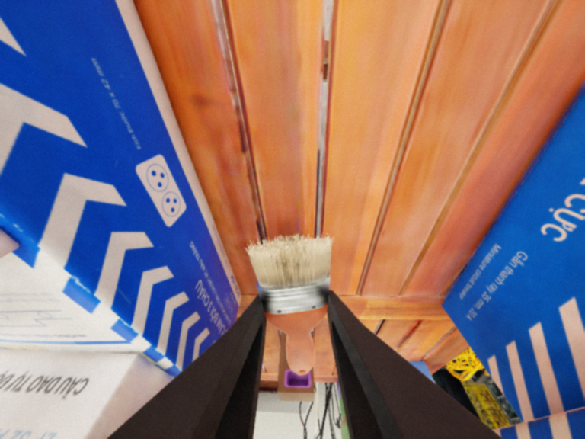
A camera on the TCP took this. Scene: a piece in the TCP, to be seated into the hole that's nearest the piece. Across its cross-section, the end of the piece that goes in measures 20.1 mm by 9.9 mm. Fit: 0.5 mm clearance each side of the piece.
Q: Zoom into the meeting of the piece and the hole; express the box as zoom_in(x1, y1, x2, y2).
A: zoom_in(260, 310, 360, 410)
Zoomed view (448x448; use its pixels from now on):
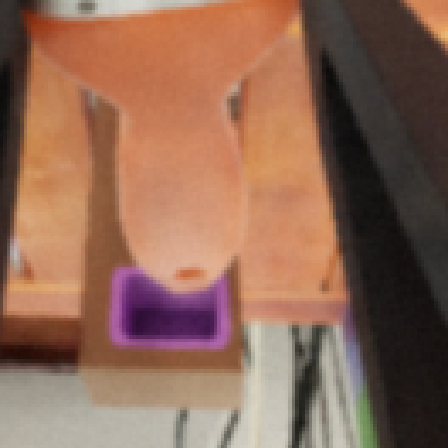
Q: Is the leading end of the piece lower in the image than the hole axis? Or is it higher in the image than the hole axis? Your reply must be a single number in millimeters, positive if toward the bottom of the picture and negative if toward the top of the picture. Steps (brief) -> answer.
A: Leading end at [189, 271], hole at [169, 306]
Gap along the axis ≈ 23.0 mm
Pushed straight in, it lands at [192, 304]
Its miss has a component of 1.0 px toward the top of the picture
Scale that way ≈ 5.85 px/mm
Offset = 1.0 / 5.85 = 0.2 mm
Answer: -0.2
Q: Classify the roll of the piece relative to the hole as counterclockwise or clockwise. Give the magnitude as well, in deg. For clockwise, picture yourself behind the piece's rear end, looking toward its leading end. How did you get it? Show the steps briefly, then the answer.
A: Across its leading end, its midline runs from [170, 274] to [207, 269]
Matched to the hole, that would run from [170, 271] to [207, 272]
So it's rolled about 7° counterclockwise
Answer: counterclockwise, 7 degrees
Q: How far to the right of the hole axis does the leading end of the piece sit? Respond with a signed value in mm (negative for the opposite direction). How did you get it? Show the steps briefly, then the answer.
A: Leading end at [189, 271], hole at [169, 306]
Gap along the axis ≈ 23.0 mm
Pushed straight in, it lands at [192, 304]
Its miss has a component of 23.1 px right
Scale that way ≈ 4.46 px/mm
Offset = 23.1 / 4.46 = 5.2 mm
Answer: 5.2
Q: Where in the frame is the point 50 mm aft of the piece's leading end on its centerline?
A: [180, 175]
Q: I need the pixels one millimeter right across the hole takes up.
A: 4.5
